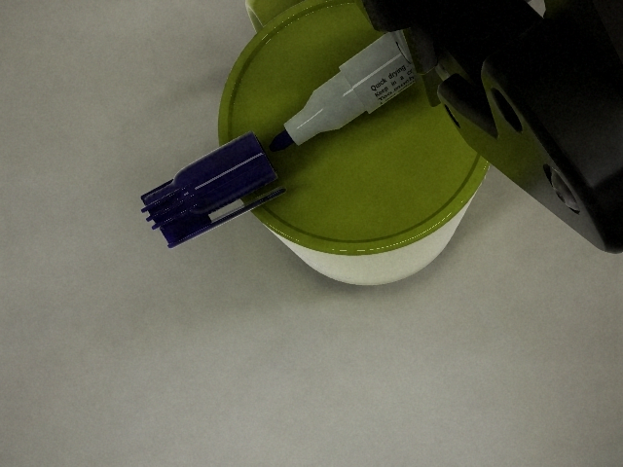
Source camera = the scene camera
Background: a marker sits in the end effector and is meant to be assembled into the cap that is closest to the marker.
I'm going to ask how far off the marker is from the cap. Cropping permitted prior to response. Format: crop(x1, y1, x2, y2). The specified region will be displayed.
crop(220, 70, 360, 210)
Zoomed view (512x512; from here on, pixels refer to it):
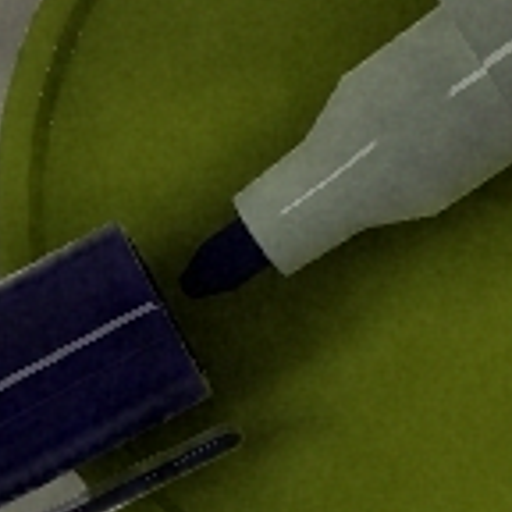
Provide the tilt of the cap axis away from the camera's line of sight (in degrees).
88 degrees
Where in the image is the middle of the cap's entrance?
(165, 306)
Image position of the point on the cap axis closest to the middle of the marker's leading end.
(184, 296)
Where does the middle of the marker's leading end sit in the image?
(181, 292)
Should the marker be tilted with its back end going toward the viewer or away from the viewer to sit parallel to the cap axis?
Away
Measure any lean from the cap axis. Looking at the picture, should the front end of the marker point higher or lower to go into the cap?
higher
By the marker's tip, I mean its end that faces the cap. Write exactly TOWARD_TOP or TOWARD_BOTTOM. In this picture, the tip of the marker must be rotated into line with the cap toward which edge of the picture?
TOWARD_TOP
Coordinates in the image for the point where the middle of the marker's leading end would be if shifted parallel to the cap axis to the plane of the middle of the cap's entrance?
(162, 302)
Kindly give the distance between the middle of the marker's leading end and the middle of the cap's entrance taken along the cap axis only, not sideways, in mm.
2 mm
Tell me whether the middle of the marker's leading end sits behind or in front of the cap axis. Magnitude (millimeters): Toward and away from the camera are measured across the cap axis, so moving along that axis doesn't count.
Hard to tell from this view: somewhere between 6 mm in front and 24 mm behind. A closer look or another angle would help.
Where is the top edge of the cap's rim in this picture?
(124, 230)
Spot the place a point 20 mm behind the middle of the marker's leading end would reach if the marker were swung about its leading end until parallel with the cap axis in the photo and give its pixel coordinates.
(410, 168)
